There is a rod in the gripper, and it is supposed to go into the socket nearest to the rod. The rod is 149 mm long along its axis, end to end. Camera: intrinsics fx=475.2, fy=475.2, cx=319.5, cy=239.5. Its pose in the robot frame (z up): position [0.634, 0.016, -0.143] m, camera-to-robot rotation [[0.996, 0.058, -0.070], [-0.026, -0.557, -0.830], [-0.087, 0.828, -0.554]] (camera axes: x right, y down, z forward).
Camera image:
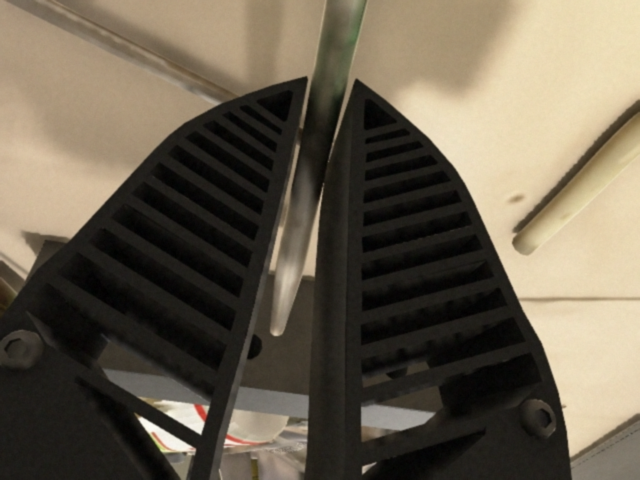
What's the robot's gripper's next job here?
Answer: Move the rod 0.77 cm to the left and 0.44 cm away from the viewer. Then slide it straight in.

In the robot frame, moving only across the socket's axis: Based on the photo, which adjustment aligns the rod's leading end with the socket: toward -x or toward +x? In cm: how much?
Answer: 0.76 cm -x

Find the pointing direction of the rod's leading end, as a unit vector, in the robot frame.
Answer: [-0.18, -0.98, 0.00]

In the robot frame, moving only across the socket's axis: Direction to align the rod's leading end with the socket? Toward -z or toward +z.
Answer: -z

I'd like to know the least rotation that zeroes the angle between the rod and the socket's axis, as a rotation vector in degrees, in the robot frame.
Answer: [0, 0, 0]
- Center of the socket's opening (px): [248, 346]
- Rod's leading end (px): [276, 329]
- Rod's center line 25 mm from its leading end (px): [285, 289]
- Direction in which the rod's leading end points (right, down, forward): [-0.16, 0.54, 0.83]
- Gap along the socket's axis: 2.89 cm
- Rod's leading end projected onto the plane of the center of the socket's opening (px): [269, 361]
